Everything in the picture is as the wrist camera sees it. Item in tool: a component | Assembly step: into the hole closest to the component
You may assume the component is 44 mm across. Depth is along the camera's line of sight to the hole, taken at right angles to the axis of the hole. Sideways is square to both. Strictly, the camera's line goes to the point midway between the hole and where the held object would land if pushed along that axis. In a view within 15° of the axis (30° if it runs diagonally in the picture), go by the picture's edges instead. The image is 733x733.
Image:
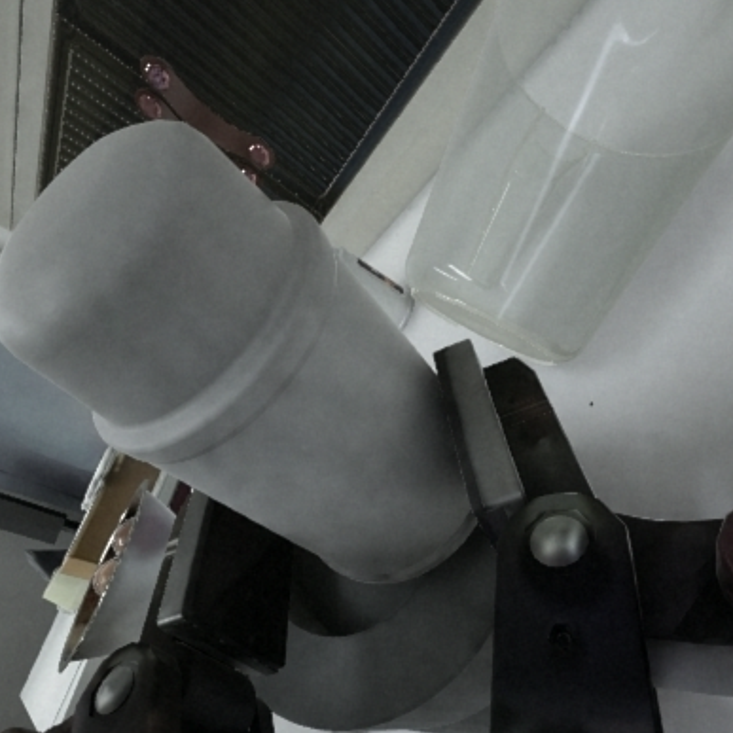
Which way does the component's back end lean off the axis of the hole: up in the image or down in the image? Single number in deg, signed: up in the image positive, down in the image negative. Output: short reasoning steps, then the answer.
Leading end at (395, 482)
50 mm back along its center line: (216, 334)
If it were straight, that would be at (216, 331)
The difference has a component of 3.0 px down in the image
At about 7.59 px/mm, that's 3.0 / 7.59 = 0.4 mm
Its back end leans asin(0.4 / 50) = 0° that way
=> 0

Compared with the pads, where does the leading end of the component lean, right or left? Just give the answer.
Right

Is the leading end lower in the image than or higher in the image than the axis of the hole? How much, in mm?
14.5 mm higher

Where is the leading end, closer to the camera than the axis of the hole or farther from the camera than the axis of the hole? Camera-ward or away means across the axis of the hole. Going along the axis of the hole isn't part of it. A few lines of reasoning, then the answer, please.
Leading end at (395, 482), hole at (345, 529)
Gap along the axis ≈ 2.0 mm
Pushed straight in, it lands at (399, 485)
Its miss has a component of 18.8 px closer to the camera
Scale that way ≈ 3.6 px/mm
Offset = 18.8 / 3.6 = 5.2 mm
=> Closer

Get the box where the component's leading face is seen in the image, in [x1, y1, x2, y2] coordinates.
[311, 393, 495, 585]

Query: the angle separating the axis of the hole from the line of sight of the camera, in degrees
39

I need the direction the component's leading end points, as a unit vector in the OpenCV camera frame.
[0.46, 0.40, 0.79]
